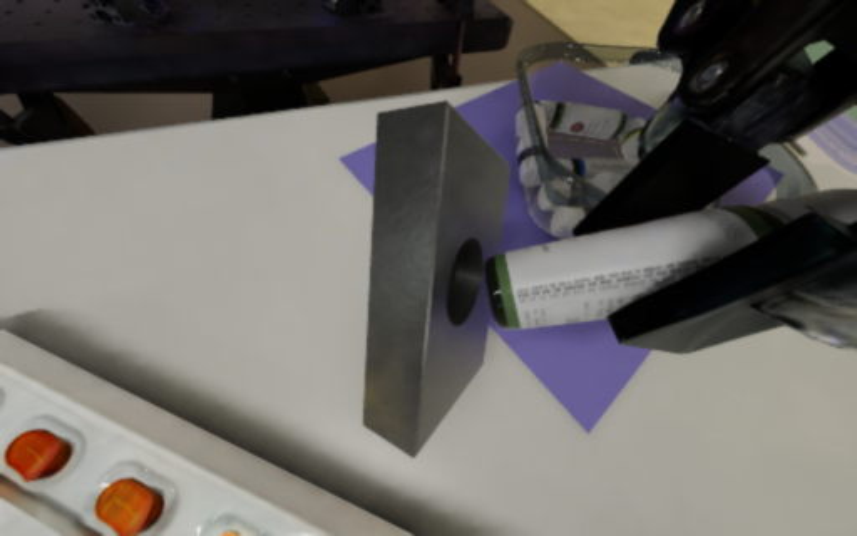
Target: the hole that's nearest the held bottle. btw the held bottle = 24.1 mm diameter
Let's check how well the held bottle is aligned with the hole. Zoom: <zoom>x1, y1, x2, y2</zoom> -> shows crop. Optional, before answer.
<zoom>337, 16, 857, 536</zoom>
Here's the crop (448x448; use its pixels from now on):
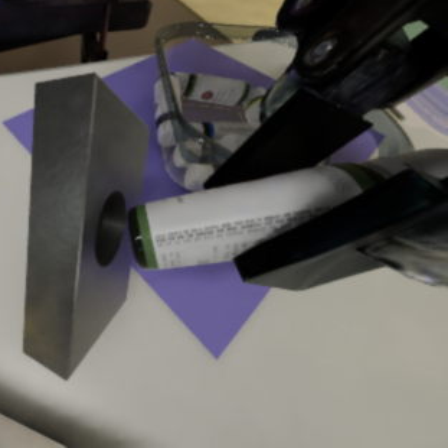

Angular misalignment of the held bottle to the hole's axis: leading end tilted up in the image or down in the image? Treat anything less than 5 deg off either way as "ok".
down

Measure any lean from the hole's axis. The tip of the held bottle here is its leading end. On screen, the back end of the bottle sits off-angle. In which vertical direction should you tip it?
Down

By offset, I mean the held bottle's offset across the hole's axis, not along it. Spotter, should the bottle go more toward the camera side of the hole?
Yes

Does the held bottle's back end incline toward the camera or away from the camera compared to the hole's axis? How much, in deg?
9 deg away
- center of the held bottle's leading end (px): (132, 238)
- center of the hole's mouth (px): (112, 229)
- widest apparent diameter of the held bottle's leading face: 62 px
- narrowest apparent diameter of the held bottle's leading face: 6 px
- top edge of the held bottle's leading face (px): (127, 209)
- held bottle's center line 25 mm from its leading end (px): (207, 226)
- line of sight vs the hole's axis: 70 deg
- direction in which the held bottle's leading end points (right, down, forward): [-0.93, 0.20, 0.31]
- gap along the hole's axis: 6.7 mm
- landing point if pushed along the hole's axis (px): (116, 235)
